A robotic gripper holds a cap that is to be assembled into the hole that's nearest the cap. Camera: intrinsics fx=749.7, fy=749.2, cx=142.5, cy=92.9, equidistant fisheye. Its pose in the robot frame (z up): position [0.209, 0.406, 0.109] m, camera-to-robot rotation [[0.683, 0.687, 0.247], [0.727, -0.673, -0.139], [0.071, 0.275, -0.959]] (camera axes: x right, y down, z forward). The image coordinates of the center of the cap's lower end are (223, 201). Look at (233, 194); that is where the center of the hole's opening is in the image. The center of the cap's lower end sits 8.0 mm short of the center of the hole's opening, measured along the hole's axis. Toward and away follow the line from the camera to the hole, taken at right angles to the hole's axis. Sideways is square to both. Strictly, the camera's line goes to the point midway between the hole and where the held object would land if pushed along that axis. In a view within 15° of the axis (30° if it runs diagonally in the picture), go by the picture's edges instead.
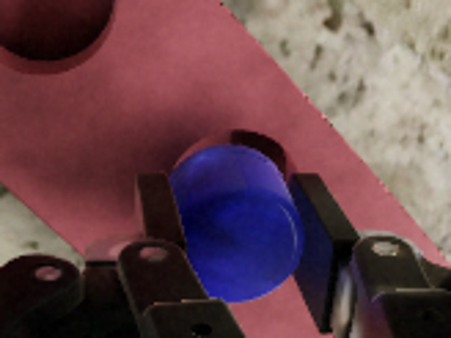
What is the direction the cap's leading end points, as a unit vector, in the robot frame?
[-0.05, 0.07, -1.00]
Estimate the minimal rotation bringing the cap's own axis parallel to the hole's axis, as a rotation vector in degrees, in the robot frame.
[-4, -3, 0]
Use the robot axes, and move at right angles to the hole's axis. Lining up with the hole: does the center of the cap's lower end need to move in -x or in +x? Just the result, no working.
+x
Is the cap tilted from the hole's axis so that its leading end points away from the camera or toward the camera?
toward
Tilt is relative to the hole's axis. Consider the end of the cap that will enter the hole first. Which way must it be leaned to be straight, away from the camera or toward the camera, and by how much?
Away from the camera, 4.2°
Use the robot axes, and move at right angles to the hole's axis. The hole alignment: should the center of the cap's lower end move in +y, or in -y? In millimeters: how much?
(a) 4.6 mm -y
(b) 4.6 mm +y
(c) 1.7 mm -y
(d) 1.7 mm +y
d
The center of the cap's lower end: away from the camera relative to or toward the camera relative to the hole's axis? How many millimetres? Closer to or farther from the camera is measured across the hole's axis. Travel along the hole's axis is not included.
3.5 mm toward
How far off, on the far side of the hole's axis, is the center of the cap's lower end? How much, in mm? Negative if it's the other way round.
-3.5
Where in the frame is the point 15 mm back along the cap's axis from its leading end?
(233, 233)
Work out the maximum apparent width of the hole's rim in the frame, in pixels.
137
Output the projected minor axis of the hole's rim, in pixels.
122
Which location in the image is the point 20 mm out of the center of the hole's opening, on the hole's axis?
(249, 229)
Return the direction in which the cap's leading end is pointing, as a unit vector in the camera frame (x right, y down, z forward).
[-0.06, -0.36, 0.93]
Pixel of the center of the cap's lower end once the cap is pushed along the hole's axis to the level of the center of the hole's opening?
(217, 188)
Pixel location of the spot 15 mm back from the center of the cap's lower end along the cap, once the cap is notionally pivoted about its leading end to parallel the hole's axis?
(234, 228)
